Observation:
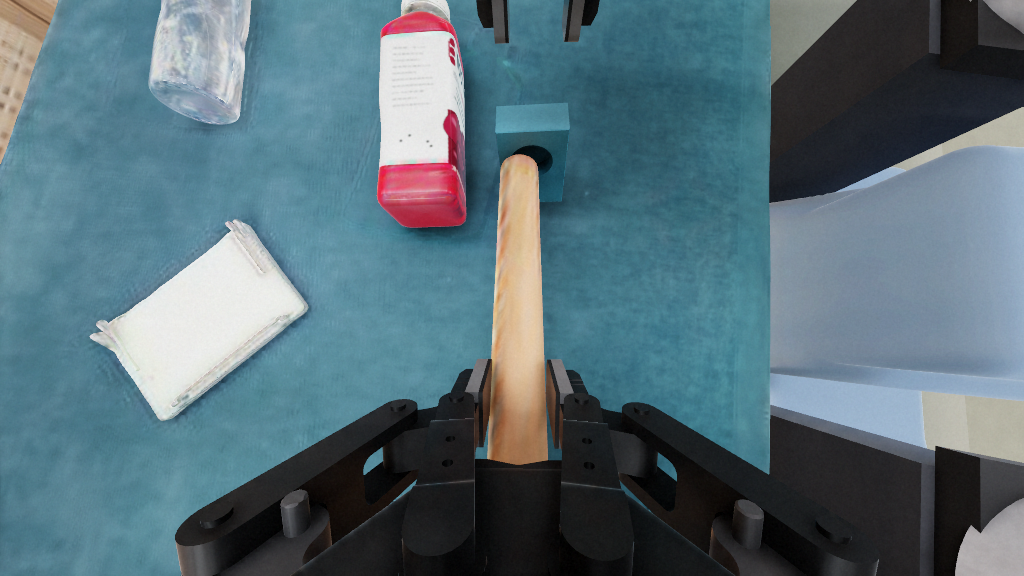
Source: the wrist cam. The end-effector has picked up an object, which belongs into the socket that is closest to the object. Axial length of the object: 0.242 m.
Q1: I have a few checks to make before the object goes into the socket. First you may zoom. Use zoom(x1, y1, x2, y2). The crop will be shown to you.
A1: zoom(420, 70, 640, 290)
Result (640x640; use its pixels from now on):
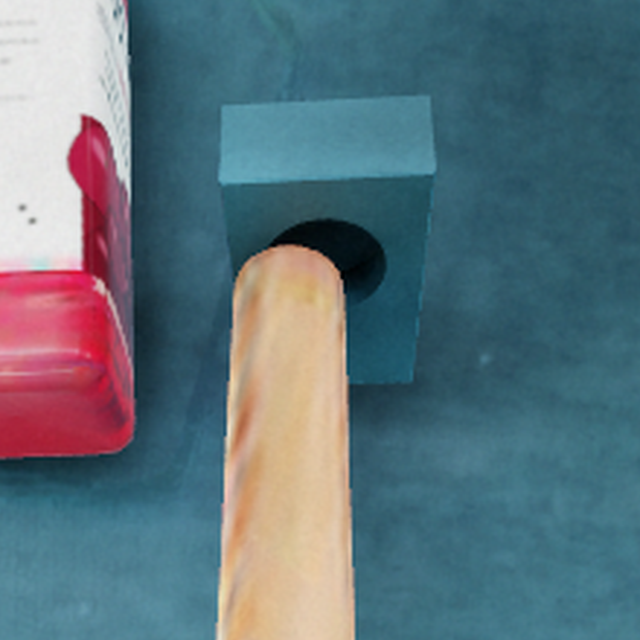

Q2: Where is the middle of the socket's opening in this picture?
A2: (323, 269)

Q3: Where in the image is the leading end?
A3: (288, 288)

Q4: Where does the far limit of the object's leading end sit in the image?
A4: (289, 330)

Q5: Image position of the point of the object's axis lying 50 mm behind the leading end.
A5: (288, 449)

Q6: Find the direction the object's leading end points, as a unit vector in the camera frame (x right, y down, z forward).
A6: [0.01, -0.87, 0.50]

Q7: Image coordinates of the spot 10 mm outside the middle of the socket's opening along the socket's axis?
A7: (324, 302)

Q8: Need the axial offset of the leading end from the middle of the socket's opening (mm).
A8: 2.2 mm

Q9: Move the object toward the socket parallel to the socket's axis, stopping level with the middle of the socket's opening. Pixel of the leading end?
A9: (288, 281)

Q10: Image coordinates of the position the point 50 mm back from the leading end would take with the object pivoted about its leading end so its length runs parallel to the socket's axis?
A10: (288, 465)

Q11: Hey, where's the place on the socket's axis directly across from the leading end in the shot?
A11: (323, 276)

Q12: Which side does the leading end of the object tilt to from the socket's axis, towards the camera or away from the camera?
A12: away

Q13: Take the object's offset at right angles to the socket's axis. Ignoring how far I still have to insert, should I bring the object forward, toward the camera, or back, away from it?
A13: I should bring it forward.

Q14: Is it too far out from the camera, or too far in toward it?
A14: Too far out from the camera, 3.7 mm.
